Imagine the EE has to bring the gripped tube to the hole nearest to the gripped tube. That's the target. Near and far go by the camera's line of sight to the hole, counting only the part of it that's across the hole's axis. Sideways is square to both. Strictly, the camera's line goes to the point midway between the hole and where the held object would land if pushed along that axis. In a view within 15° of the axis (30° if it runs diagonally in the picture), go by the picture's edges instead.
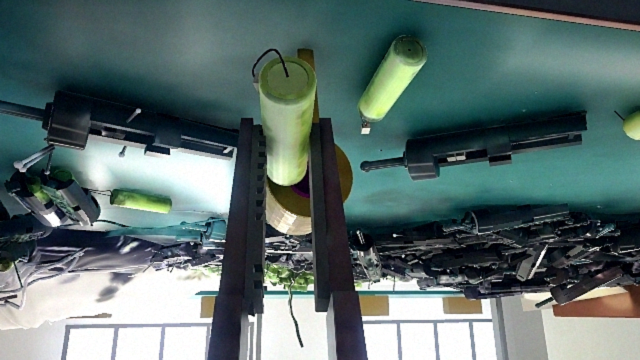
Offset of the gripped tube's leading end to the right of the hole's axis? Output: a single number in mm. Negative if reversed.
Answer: -8.9

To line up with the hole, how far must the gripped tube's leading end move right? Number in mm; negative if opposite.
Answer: 8.9

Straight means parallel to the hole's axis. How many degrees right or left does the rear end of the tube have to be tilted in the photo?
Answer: 9° right.

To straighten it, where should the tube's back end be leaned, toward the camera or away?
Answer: It should be leaned toward the camera.
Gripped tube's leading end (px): (286, 168)
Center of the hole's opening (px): (310, 174)
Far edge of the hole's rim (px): (318, 157)
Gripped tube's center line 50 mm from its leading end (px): (287, 81)
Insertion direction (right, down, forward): [-0.19, 0.28, 0.94]
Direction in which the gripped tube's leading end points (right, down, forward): [-0.08, 0.42, 0.91]
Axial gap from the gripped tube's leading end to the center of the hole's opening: 4.4 mm
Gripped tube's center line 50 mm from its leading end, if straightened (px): (309, 106)
